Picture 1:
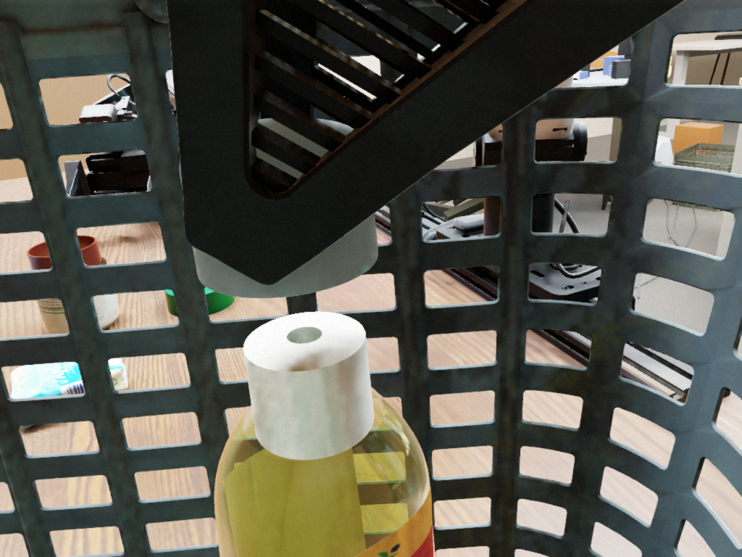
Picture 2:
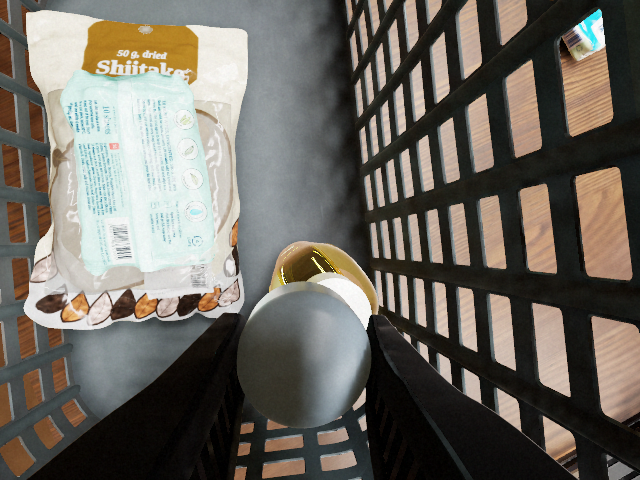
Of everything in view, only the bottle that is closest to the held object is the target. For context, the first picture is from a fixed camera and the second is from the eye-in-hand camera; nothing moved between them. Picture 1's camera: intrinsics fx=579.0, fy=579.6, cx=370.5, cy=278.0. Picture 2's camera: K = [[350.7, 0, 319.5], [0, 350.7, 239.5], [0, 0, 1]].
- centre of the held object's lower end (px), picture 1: (289, 260)
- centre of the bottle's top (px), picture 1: (304, 335)
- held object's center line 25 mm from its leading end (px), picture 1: (271, 127)
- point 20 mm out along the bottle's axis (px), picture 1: (294, 252)
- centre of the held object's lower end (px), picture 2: (302, 338)
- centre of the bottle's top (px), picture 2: (334, 316)
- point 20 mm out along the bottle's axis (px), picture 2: (342, 329)
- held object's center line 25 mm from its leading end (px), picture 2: (305, 365)
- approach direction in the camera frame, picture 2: [-0.07, 0.02, 1.00]
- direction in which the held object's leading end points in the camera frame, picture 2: [-0.08, 0.02, 1.00]
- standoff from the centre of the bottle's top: 23 mm
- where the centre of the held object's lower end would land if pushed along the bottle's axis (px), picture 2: (300, 321)
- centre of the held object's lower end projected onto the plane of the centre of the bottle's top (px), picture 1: (302, 364)

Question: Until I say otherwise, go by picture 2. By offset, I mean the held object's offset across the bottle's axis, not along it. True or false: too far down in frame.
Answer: True

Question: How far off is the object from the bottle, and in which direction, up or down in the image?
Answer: 2 mm down
